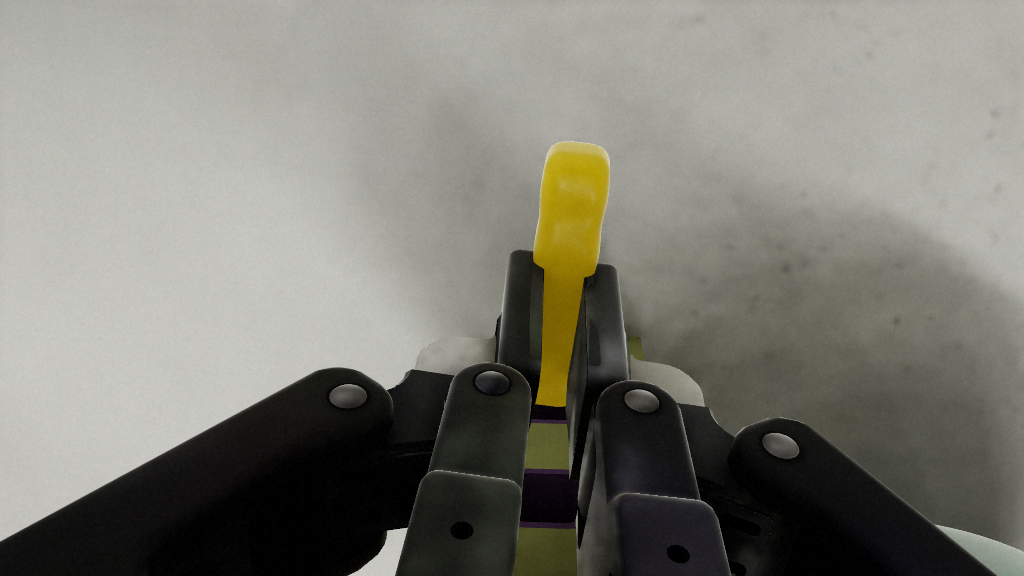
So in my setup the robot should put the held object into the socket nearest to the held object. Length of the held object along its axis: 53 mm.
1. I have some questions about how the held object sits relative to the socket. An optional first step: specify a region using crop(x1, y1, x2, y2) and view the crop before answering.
crop(310, 176, 710, 576)
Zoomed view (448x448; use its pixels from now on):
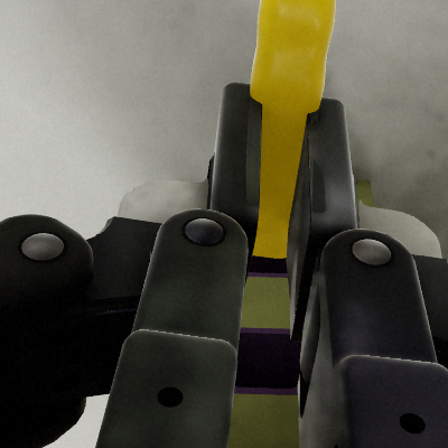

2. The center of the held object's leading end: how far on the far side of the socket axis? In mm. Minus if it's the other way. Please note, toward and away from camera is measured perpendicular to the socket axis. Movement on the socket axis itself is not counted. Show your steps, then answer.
Leading end at (265, 244), socket at (264, 359)
Gap along the axis ≈ 22.1 mm
Pushed straight in, it lands at (265, 348)
Its miss has a component of 10.4 px away from the camera
Scale that way ≈ 3.08 px/mm
Offset = 10.4 / 3.08 = 3.4 mm
Final answer: 3.4

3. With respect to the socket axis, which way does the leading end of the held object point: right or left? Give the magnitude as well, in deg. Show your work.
Leading end at (265, 244)
30 mm back along its center line: (284, 99)
If it were straight, that would be at (264, 87)
The difference has a component of 19.2 px right
At about 5.96 px/mm, that's 19.2 / 5.96 = 3.2 mm
Its tail end leans asin(3.2 / 30) = 6° that way, so its leading end points left
Final answer: 6° left

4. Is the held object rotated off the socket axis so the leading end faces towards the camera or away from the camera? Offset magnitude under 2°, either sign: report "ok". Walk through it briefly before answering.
If it were straight, the held object would be seen about 62° from end-on
It's seen about 53° from end-on
Its tail end leans 62 - 53 = 9° towards the camera, so its leading end points away from the camera
Final answer: Away

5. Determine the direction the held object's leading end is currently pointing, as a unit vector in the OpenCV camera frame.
[-0.08, 0.86, 0.50]

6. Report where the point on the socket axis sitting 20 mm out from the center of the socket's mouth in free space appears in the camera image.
(264, 264)

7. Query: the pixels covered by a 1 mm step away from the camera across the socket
3.1
